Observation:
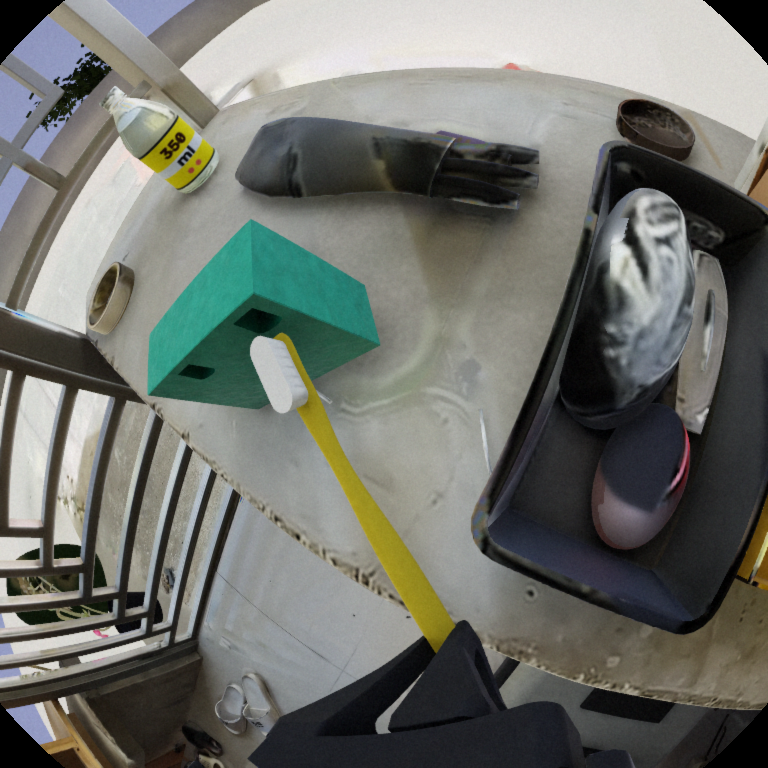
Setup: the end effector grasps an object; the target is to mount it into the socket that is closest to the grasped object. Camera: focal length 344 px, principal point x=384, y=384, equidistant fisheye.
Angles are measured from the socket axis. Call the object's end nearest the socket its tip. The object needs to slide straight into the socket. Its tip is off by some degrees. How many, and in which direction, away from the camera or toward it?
2 degrees, toward the camera.
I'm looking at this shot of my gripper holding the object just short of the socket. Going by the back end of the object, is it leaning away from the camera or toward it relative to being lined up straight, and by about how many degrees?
Away from the camera, 2°
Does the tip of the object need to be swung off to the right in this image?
Yes.
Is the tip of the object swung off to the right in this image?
No.
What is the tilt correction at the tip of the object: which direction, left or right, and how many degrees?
Right, 16°
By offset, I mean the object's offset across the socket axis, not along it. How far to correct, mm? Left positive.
2.6 mm
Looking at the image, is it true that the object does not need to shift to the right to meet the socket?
Yes
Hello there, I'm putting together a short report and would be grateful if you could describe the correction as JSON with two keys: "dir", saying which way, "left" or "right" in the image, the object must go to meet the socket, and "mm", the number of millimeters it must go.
{"dir": "left", "mm": 2.6}
